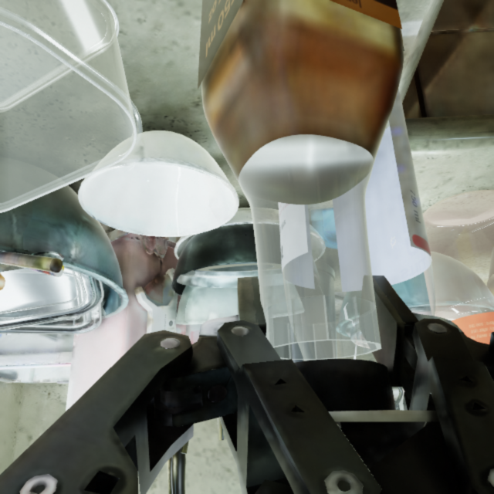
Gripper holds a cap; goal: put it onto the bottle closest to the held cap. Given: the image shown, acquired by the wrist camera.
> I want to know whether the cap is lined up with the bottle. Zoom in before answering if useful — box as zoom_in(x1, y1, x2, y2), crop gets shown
zoom_in(200, 244, 450, 494)
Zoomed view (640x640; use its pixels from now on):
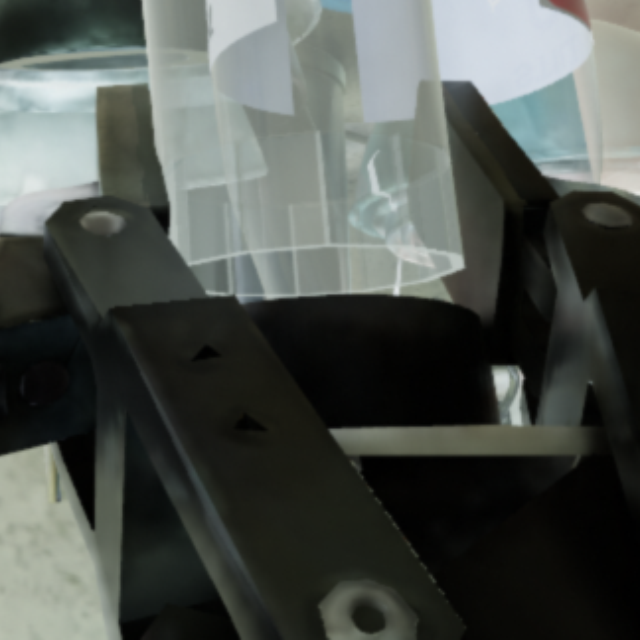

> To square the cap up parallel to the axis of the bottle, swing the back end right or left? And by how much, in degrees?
Left, 0.8°

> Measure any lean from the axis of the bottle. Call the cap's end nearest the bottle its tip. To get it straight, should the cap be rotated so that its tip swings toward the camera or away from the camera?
Toward the camera

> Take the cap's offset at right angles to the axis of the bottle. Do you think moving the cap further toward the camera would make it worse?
No

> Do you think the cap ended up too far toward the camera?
No

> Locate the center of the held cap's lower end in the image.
(312, 336)

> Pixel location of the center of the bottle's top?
(310, 273)

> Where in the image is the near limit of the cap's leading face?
(308, 295)

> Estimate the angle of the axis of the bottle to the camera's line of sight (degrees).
80.8°

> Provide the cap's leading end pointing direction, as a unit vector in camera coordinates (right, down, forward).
[-0.03, -0.88, 0.47]

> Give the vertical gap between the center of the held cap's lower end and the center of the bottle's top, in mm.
5.9 mm

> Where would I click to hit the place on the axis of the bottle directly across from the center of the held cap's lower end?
(314, 325)

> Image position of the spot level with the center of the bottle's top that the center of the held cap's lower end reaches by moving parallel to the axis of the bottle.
(308, 287)

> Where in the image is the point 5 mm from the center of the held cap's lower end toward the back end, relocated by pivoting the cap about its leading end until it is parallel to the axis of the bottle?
(316, 379)
